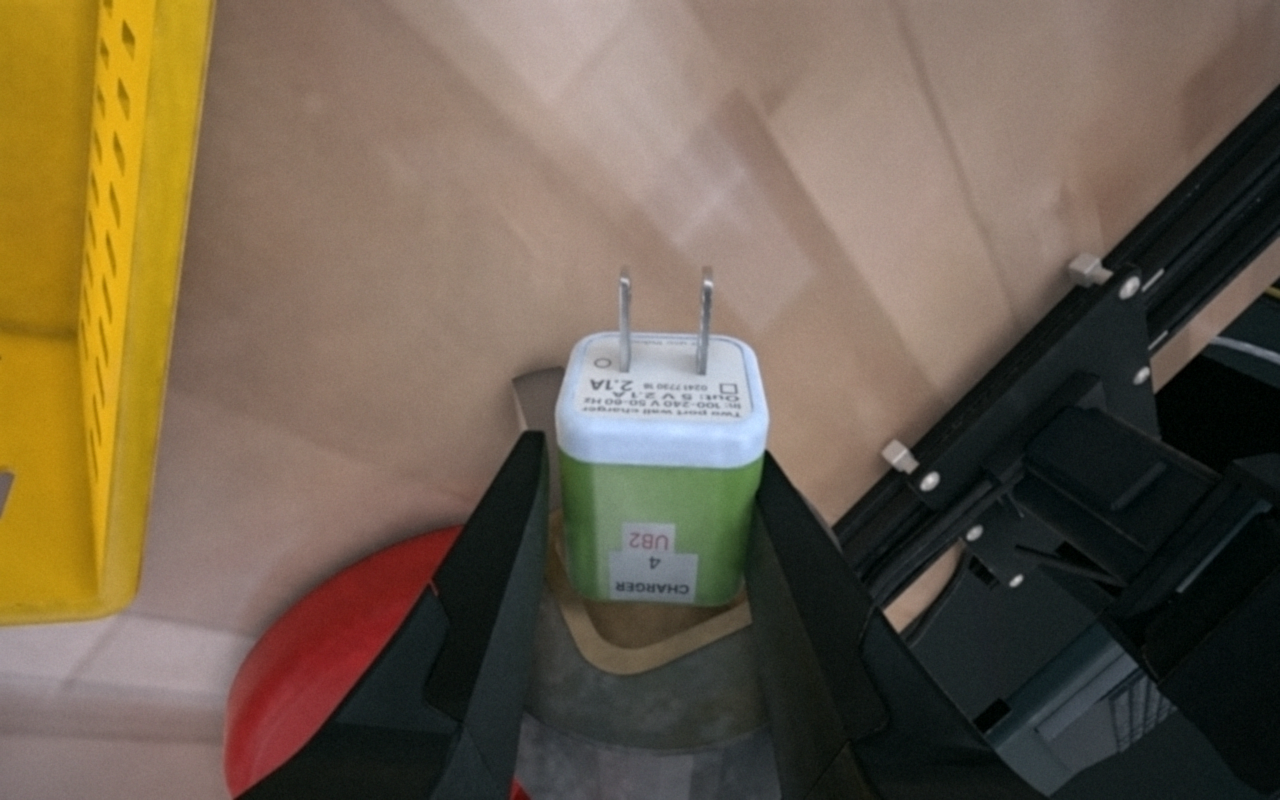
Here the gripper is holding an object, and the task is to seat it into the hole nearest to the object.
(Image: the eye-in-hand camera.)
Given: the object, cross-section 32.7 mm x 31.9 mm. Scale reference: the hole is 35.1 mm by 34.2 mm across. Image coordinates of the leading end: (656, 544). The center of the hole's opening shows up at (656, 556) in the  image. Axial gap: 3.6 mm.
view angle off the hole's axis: 39°
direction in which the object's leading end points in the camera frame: [-0.01, 0.84, 0.54]
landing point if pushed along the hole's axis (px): (656, 556)
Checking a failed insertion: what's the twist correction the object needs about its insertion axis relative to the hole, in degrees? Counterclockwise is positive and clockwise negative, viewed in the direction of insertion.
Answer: 29°
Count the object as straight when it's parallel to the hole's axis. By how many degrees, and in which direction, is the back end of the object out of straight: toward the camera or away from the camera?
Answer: 4°, away from the camera
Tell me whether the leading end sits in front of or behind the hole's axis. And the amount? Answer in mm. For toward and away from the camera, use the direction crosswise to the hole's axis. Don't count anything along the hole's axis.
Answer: 0.0 mm
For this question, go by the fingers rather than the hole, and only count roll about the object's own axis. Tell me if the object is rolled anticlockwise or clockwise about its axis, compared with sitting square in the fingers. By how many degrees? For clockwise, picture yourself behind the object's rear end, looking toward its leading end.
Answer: clockwise, 1°
